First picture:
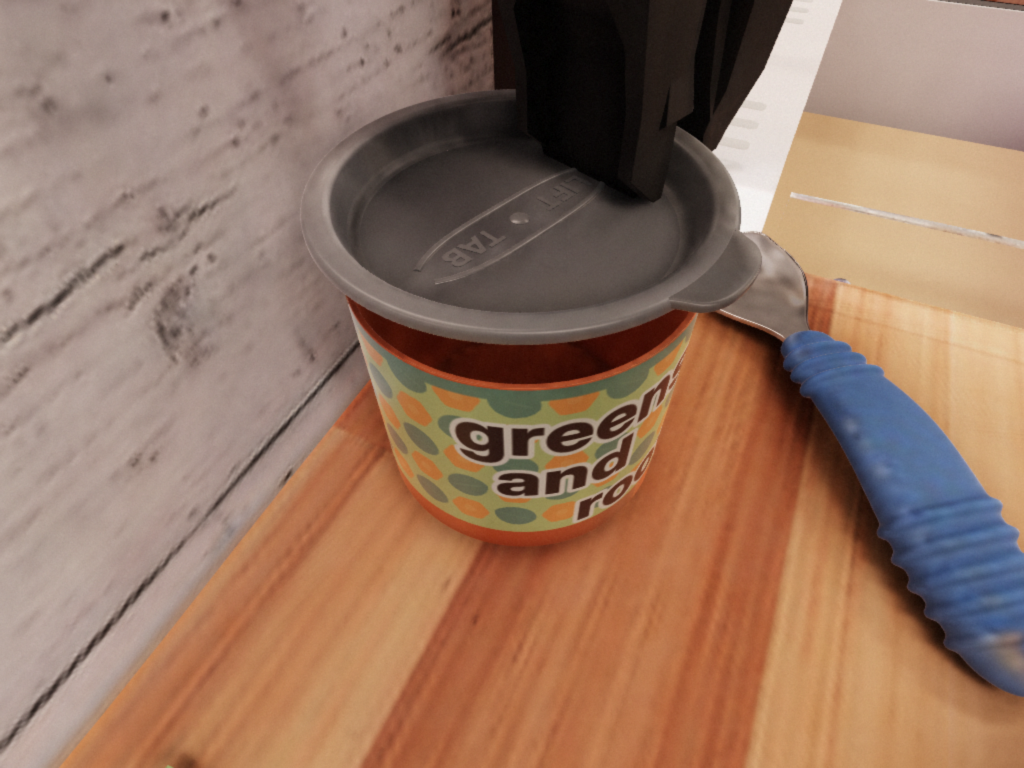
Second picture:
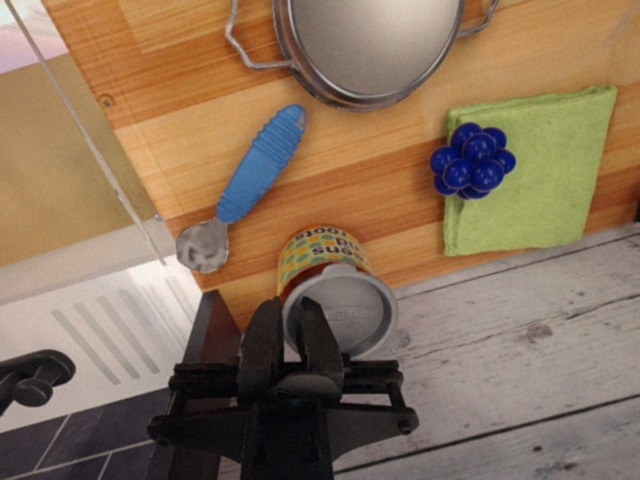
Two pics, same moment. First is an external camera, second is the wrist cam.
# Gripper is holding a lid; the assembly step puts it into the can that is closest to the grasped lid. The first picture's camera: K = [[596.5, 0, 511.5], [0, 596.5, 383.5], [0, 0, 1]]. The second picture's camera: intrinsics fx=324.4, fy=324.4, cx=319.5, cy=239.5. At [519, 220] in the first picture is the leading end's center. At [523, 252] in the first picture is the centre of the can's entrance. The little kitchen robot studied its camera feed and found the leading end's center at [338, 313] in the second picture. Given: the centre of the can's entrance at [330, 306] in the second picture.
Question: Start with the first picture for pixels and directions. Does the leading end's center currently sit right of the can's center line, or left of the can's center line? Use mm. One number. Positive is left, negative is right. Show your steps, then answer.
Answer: Leading end at [519, 220], can at [523, 252]
Gap along the axis ≈ 9.0 mm
Pushed straight in, it lands at [519, 265]
Its miss has a component of 3.8 px left
Scale that way ≈ 5.73 px/mm
Offset = 3.8 / 5.73 = 0.7 mm
Answer: 0.7

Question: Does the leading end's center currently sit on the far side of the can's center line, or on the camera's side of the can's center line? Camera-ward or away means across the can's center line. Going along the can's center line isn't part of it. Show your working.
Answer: The first picture: leading end at [519, 220], can at [523, 252]
The second picture: leading end at [338, 313], can at [330, 306]
Let g be the gap along the axis, d the offset away from the first picture's camera, and s the offset to the right in the first picture
s ≈ -0.7 mm
In the first picture it looks 4.9 mm out along the axis: 0.8 g + 0.6 d = 4.9
In the second picture it looks 3.5 mm across the axis (right is positive): -0.86 d - 0.52 s = 3.5
Solving: g = 8.9 mm, d = -3.6 mm
Answer: Camera's side

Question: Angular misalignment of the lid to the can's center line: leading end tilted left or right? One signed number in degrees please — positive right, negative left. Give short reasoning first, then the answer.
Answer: Leading end at [519, 220]
10 mm back along its center line: [520, 162]
If it were straight, that would be at [519, 163]
The difference has a component of 0.6 px right
At about 6.75 px/mm, that's 0.6 / 6.75 = 0.1 mm
Its tail end leans asin(0.1 / 10) = 1° that way, so its leading end points left
Answer: -1
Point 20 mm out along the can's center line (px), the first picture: [524, 143]
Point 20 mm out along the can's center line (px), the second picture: [335, 330]
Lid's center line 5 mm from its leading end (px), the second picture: [339, 319]
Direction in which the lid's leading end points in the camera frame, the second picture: [-0.08, -0.45, 0.89]
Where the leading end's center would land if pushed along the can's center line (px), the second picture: [336, 303]

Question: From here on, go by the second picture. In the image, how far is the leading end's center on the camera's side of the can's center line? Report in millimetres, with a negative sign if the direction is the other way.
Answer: 1.3

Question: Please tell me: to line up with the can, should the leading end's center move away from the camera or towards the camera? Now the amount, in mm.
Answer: 1.3 mm away
